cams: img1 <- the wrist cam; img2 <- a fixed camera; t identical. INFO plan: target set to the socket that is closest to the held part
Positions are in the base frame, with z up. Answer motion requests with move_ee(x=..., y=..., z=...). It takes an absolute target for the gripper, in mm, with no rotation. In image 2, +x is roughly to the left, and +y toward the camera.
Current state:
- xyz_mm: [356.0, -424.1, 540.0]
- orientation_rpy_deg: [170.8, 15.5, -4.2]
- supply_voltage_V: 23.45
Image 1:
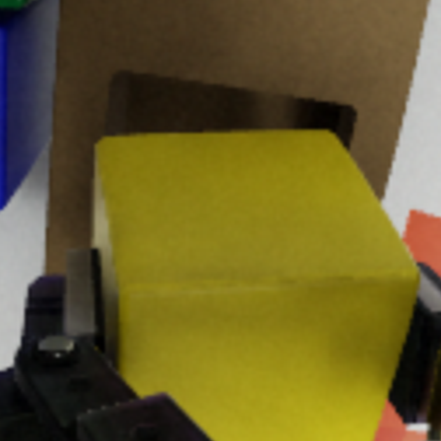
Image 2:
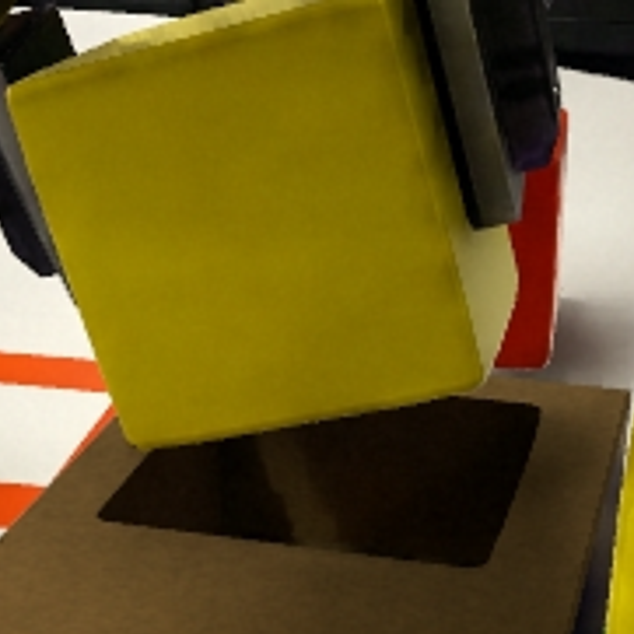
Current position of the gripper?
[356.0, -424.1, 540.0]
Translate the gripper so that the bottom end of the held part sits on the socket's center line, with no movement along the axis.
move_ee(x=356.4, y=-423.4, z=540.0)
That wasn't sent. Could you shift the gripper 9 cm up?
move_ee(x=356.0, y=-424.1, z=630.0)
